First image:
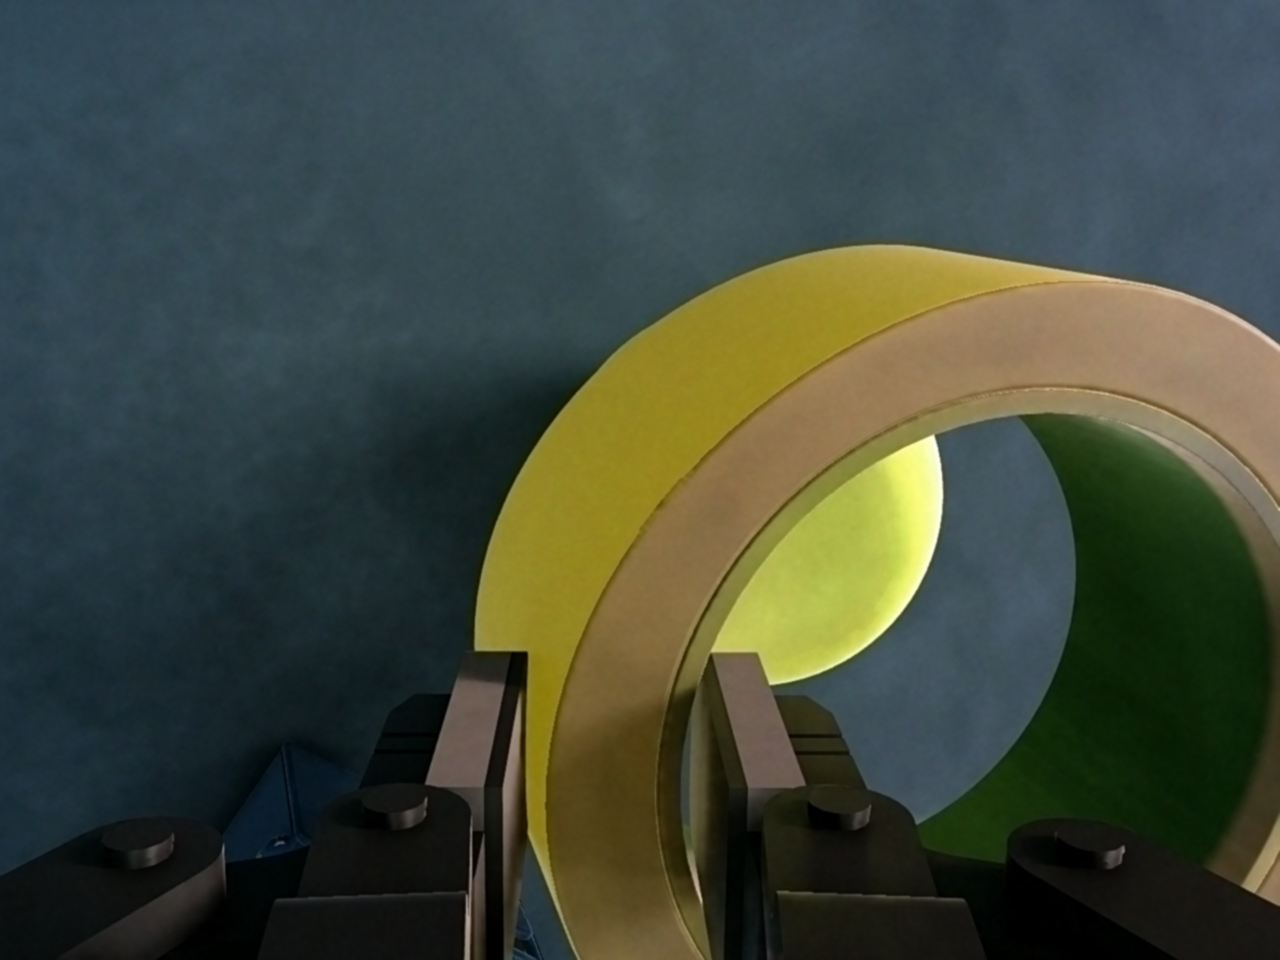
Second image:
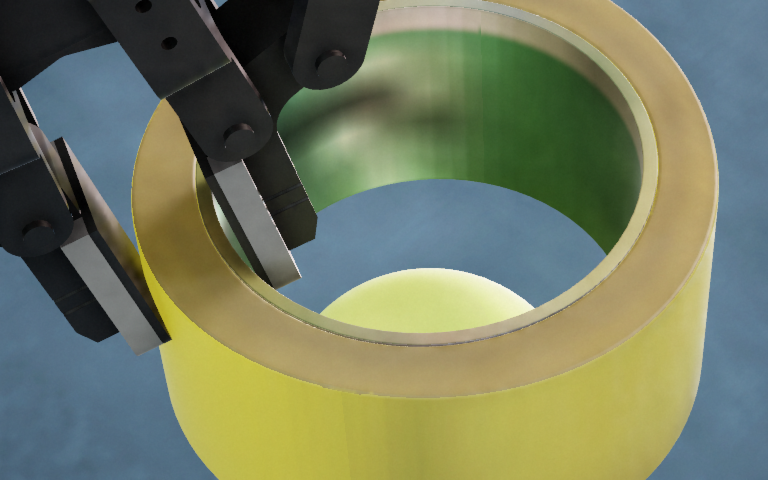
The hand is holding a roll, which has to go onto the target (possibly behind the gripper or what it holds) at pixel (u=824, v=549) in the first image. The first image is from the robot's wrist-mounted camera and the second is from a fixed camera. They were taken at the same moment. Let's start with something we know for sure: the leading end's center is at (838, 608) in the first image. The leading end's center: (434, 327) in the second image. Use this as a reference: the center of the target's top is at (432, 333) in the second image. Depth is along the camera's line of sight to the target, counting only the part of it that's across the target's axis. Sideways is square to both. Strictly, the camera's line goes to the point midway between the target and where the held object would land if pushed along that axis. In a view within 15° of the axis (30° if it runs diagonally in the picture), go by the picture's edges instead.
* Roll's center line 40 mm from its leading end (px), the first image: (972, 716)
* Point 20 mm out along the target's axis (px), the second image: (434, 270)
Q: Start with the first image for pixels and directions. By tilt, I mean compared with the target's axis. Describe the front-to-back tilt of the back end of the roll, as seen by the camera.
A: Leaning toward the camera
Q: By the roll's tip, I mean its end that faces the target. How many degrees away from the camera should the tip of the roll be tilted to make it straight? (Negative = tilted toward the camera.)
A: -3°
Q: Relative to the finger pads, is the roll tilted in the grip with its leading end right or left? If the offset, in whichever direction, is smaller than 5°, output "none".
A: Left
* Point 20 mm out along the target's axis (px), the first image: (886, 592)
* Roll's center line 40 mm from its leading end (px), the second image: (427, 192)
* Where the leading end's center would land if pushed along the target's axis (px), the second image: (433, 357)
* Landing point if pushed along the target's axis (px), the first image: (810, 585)
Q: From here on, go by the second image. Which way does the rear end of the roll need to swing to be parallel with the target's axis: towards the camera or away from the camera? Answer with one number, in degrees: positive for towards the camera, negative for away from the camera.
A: 0
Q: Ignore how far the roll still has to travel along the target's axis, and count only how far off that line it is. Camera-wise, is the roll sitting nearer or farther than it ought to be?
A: nearer
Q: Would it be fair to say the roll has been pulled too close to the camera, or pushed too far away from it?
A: pulled
